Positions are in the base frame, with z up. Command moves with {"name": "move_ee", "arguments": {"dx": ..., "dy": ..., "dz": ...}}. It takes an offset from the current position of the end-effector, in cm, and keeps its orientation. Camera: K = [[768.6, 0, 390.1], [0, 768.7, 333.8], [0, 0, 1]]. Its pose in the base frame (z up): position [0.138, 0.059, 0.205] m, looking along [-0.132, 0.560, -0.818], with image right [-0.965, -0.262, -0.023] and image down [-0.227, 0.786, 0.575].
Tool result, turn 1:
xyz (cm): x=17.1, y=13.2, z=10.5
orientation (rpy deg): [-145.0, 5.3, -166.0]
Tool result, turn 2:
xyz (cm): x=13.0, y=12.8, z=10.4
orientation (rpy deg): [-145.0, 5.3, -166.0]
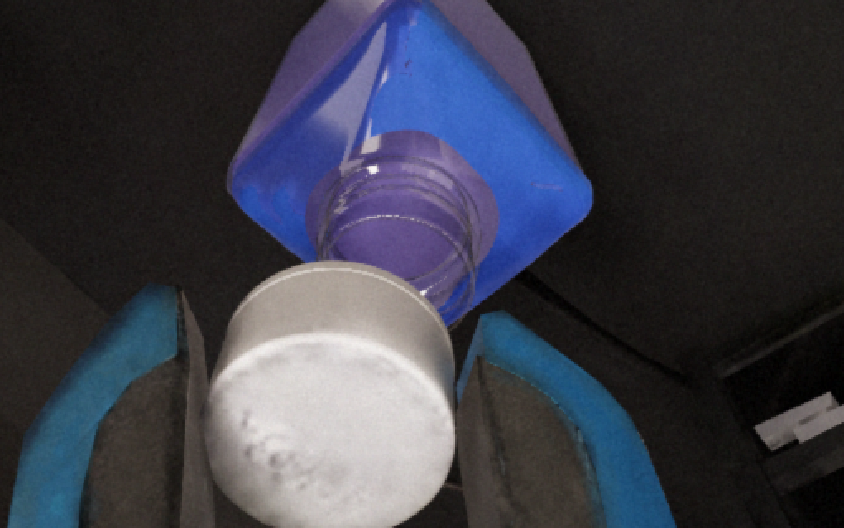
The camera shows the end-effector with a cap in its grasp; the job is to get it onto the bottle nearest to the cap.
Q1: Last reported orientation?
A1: [-145.0, 5.3, -166.0]
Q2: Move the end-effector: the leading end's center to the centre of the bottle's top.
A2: {"name": "move_ee", "arguments": {"dx": -0.9, "dy": -0.1, "dz": -2.9}}
